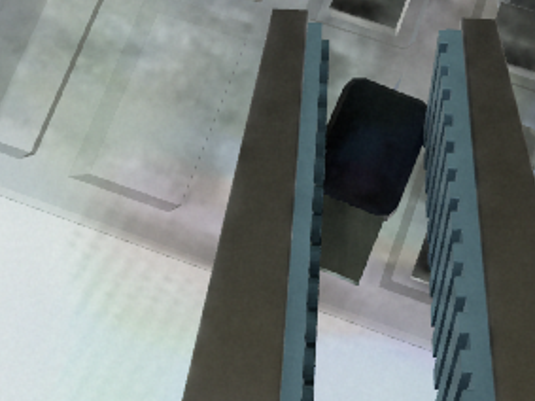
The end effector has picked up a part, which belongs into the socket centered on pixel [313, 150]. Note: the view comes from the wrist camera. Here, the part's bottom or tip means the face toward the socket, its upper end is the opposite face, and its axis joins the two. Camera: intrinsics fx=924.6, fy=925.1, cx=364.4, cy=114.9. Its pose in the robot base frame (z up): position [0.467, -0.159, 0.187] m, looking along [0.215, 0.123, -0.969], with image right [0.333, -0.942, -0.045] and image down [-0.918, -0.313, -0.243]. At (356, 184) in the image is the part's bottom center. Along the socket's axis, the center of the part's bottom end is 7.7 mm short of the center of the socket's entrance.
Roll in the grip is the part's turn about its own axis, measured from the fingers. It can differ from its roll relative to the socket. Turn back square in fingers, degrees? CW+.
-20°
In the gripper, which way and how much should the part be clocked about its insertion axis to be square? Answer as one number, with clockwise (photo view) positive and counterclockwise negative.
-20°
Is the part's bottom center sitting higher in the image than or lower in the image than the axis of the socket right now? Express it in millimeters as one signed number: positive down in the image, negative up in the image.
7
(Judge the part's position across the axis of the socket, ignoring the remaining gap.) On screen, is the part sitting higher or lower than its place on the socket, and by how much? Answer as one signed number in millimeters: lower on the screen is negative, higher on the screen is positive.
-7 mm
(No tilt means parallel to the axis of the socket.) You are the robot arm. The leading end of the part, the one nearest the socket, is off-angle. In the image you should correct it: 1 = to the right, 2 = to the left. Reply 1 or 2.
1
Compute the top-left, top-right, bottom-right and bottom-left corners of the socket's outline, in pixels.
(294, 38), (403, 73), (333, 270), (219, 229)
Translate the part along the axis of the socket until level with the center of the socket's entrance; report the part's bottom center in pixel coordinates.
(359, 192)
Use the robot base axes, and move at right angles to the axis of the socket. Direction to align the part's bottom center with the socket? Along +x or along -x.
+x
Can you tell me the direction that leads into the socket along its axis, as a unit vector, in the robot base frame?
[0.00, 0.00, -1.00]
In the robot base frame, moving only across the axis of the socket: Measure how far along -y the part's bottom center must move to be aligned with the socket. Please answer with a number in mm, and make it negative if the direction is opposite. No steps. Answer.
-10
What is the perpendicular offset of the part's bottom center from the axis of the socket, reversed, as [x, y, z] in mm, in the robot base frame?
[4.1, 9.6, 0.0]
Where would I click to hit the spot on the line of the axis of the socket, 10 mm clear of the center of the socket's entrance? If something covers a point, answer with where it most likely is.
(306, 137)
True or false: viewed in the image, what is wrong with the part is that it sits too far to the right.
True
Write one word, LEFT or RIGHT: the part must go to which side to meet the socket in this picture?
LEFT
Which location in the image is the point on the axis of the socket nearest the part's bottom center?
(308, 140)
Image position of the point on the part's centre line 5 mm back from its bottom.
(357, 177)
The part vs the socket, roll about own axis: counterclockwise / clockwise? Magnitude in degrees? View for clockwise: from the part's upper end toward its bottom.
2° clockwise
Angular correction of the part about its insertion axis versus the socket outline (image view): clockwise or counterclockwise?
counterclockwise
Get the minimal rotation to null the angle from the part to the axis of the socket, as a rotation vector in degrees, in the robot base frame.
[-3, -4, 0]
